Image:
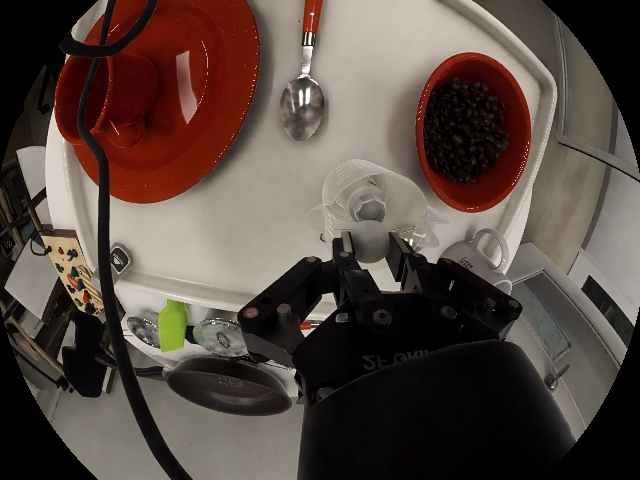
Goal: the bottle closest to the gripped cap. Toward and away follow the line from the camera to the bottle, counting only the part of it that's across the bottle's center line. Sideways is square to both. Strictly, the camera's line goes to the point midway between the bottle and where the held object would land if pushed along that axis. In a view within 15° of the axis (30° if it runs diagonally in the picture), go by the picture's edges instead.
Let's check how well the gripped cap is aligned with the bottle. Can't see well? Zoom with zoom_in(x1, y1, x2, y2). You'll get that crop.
zoom_in(320, 160, 420, 260)
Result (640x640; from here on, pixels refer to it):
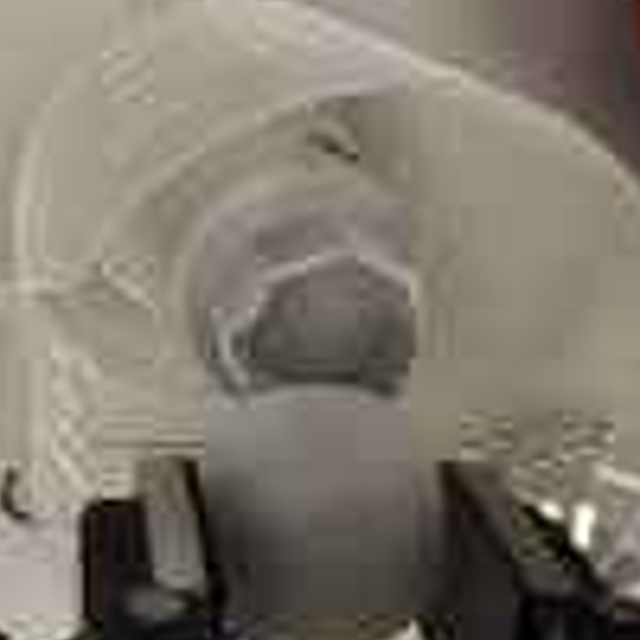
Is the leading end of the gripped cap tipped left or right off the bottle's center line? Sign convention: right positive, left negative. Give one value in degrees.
11
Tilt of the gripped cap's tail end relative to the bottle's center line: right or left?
Left
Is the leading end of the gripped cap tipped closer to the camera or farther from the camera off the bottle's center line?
Closer
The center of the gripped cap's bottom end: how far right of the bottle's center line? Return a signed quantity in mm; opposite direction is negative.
-12.2
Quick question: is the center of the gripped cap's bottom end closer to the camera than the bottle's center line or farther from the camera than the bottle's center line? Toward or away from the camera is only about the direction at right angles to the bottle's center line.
Farther
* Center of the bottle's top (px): (333, 343)
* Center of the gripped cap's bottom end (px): (306, 495)
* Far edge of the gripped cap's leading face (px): (360, 578)
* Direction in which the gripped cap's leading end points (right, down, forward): [0.03, -0.65, 0.76]
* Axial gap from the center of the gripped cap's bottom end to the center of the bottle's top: 14.3 mm
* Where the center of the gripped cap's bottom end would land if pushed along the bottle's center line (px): (276, 437)
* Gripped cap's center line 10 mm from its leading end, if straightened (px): (330, 540)
